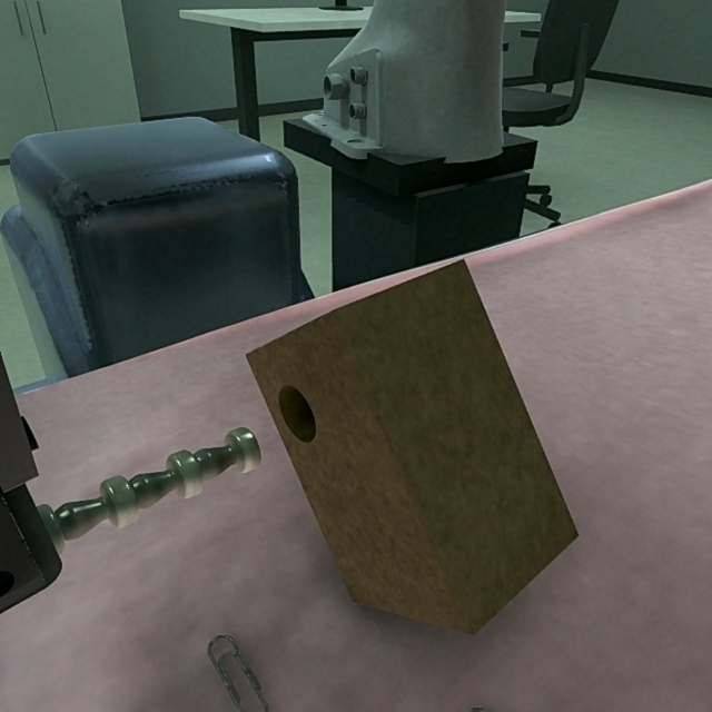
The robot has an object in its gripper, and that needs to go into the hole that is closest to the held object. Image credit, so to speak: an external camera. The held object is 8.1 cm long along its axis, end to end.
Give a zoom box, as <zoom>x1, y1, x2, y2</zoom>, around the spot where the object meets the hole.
<zoom>20, 340, 340, 660</zoom>
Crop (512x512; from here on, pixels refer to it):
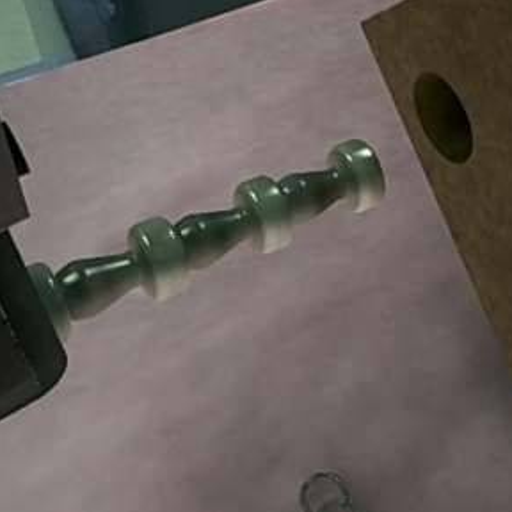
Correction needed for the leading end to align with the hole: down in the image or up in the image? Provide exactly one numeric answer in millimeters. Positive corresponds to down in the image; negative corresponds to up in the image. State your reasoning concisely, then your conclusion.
Leading end at (369, 169), hole at (442, 118)
Gap along the axis ≈ 15.7 mm
Pushed straight in, it lands at (445, 131)
Its miss has a component of 12.8 px down in the image
Scale that way ≈ 5.76 px/mm
Offset = 12.8 / 5.76 = 2.2 mm
=> -2.2
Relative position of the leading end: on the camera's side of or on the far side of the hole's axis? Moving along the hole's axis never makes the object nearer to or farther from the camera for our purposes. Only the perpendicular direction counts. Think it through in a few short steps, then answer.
Leading end at (369, 169), hole at (442, 118)
Gap along the axis ≈ 15.7 mm
Pushed straight in, it lands at (445, 131)
Its miss has a component of 3.1 px away from the camera
Scale that way ≈ 2.61 px/mm
Offset = 3.1 / 2.61 = 1.2 mm
=> Far side
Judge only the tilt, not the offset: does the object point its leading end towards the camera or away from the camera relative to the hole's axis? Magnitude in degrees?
Away, 3°
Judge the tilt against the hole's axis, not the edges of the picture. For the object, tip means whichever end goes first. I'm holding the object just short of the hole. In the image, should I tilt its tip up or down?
Up
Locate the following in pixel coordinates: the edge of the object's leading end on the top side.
(355, 137)
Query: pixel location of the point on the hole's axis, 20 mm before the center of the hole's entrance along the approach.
(342, 167)
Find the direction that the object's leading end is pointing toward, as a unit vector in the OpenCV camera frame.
[0.75, -0.26, 0.60]
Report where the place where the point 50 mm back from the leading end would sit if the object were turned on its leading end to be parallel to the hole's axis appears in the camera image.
(57, 328)
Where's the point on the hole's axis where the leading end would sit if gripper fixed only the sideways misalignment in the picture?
(365, 156)
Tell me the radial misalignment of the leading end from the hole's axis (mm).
2.5 mm
